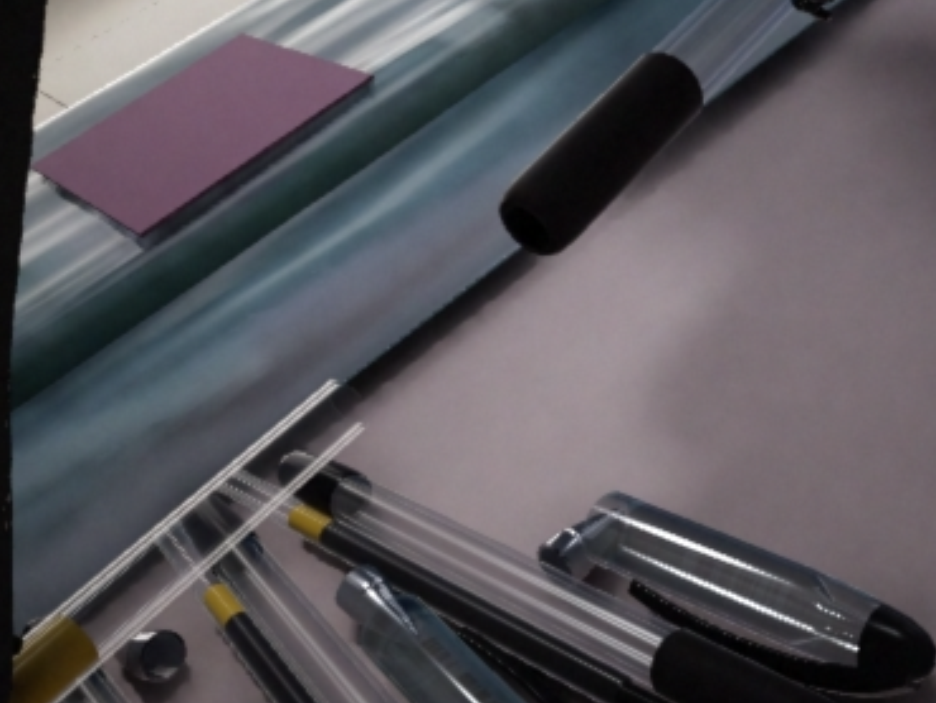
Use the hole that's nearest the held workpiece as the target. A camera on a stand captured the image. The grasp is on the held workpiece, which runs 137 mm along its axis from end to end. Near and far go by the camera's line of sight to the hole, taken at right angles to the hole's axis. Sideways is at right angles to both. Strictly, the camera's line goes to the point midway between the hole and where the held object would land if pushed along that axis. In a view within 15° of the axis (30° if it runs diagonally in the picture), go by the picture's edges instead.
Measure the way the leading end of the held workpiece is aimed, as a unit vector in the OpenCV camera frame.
[0.53, -0.49, 0.69]

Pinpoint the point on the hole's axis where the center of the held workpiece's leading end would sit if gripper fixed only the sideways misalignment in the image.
[353, 421]

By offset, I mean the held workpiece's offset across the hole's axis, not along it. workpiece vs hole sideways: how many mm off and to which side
1.5 mm, left

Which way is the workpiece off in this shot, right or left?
It's off to the left.

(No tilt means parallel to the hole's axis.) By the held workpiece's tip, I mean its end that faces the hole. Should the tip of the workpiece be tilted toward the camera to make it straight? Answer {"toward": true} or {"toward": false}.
{"toward": true}

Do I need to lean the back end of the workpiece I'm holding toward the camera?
No.

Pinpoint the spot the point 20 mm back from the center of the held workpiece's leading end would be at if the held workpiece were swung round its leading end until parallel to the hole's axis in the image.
[196, 570]

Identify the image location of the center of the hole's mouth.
[528, 227]

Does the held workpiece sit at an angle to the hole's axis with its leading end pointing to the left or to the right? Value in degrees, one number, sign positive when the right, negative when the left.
+6

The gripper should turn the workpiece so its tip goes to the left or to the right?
So the tip goes to the left.

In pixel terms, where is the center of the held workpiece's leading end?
[348, 403]

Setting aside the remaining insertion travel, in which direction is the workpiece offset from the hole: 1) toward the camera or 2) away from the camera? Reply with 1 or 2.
1

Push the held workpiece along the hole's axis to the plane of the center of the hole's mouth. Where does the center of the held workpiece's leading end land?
[526, 208]
